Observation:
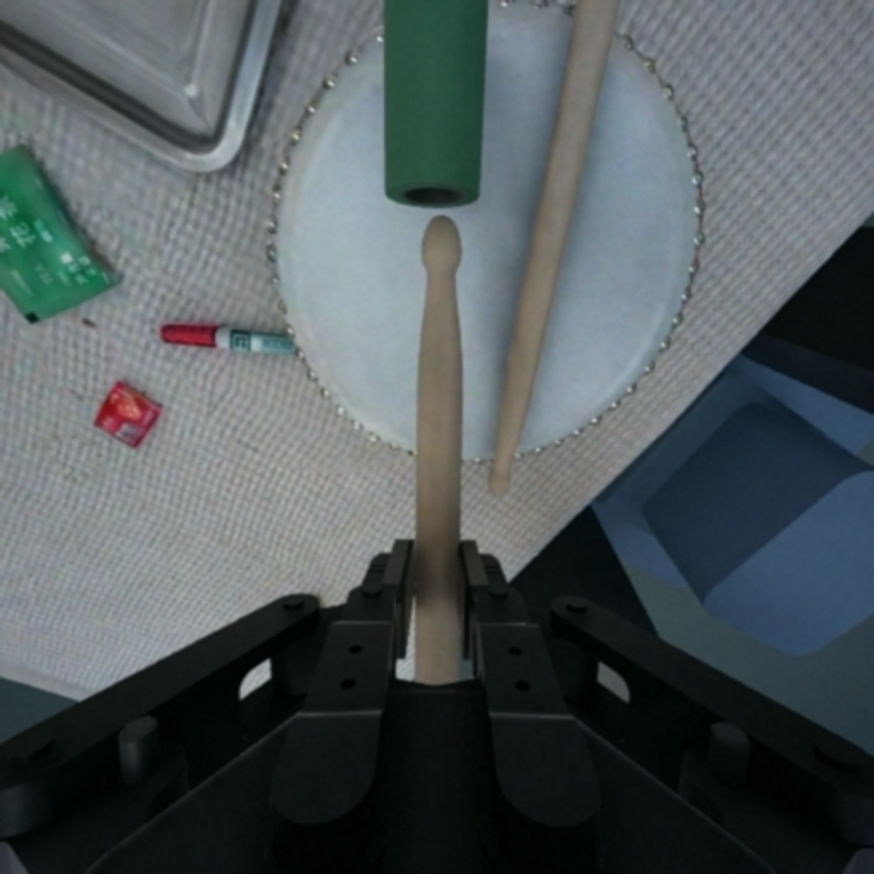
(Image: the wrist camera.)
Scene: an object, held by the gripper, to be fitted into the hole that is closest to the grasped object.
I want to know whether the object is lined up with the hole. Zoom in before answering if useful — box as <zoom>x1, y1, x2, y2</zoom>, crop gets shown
<zoom>330, 180, 550, 400</zoom>
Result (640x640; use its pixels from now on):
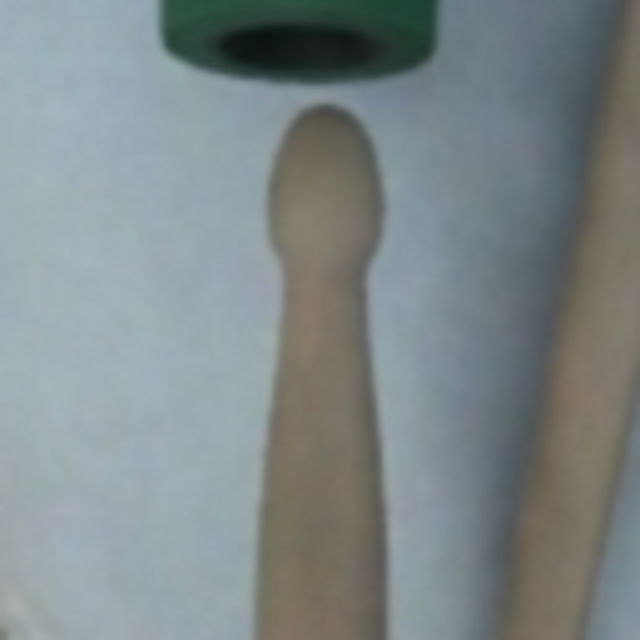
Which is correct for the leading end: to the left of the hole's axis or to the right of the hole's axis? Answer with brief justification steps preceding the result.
Leading end at [326, 110], hole at [298, 49]
Gap along the axis ≈ 6.0 mm
Pushed straight in, it lands at [327, 50]
Its miss has a component of 29.1 px right
Scale that way ≈ 8.98 px/mm
Offset = 29.1 / 8.98 = 3.2 mm
=> right
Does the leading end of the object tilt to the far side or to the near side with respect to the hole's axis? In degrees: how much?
far side, 12°
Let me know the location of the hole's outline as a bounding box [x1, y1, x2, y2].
[216, 25, 380, 71]
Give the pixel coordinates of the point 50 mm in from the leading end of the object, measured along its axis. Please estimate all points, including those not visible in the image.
[321, 557]
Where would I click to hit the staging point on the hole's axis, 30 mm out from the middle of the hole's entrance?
[293, 333]
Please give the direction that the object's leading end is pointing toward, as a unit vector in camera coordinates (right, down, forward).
[0.01, -1.00, -0.06]
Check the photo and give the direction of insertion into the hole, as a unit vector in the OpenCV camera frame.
[0.02, -0.96, -0.26]
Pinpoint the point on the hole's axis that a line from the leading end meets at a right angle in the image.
[297, 109]
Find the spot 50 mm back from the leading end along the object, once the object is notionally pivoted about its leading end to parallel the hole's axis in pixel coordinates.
[315, 556]
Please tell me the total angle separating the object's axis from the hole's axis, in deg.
12°
